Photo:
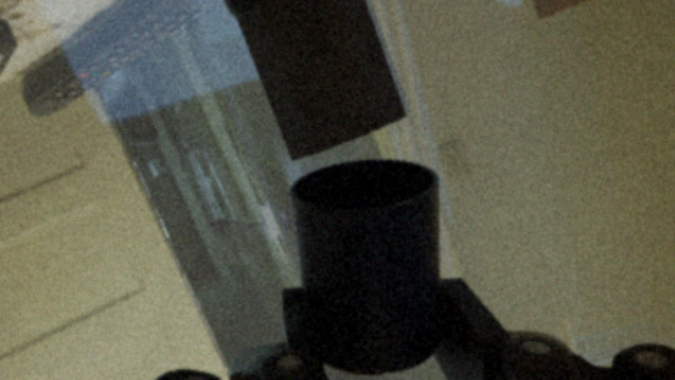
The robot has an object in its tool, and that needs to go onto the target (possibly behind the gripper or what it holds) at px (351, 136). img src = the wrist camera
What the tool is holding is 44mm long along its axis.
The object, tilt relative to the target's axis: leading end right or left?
Right

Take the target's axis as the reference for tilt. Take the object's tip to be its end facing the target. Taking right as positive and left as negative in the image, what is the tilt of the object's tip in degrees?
15°

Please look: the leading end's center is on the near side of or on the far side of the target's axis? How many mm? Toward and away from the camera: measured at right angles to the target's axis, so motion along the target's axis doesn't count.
Can't tell exactly from this view: probably between 2.0 mm to the near side and 27.0 mm to the far side. A closer look or another angle would help.

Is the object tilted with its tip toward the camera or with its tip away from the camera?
It's tilted 13° with its tip toward the camera.

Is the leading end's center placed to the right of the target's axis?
No

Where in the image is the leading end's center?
[362, 182]

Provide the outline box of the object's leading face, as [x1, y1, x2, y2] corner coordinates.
[289, 158, 439, 211]

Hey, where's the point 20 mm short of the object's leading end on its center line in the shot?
[368, 258]

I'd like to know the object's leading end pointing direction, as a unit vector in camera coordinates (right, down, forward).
[-0.14, -0.90, -0.41]

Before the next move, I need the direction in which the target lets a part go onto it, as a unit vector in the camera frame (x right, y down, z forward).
[-0.38, -0.91, -0.15]

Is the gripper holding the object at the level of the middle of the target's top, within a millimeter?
No

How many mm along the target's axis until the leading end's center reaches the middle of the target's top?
11.2 mm

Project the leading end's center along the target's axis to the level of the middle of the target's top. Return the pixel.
[345, 138]
